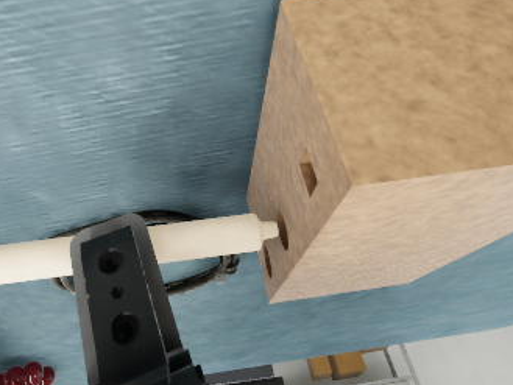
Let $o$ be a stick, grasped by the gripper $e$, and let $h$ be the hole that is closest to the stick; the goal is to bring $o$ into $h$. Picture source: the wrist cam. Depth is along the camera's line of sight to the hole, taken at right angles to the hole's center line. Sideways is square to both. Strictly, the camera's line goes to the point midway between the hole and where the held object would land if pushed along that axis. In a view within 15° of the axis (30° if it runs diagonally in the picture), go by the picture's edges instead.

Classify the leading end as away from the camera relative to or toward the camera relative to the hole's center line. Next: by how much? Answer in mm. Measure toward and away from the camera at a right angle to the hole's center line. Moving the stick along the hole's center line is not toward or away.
Hard to tell from this view: probably between 8 mm toward and 3 mm away. A closer look or another angle would help.
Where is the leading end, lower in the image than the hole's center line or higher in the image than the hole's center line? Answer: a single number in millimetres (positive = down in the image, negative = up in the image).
0
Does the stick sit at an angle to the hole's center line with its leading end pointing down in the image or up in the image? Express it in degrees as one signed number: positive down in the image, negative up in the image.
1
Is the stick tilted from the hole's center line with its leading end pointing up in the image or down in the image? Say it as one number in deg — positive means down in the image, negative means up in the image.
1
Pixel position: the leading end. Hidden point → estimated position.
[277, 228]
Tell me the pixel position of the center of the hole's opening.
[282, 229]
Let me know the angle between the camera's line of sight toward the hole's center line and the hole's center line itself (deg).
78°
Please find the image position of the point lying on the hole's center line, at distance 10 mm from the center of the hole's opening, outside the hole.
[251, 233]
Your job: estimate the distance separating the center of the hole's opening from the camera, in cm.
13.3 cm
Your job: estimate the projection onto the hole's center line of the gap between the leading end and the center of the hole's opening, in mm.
2 mm
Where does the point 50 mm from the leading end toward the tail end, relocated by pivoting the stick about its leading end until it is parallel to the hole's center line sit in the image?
[117, 251]
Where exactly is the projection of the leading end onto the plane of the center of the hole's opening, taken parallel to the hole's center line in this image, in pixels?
[283, 228]
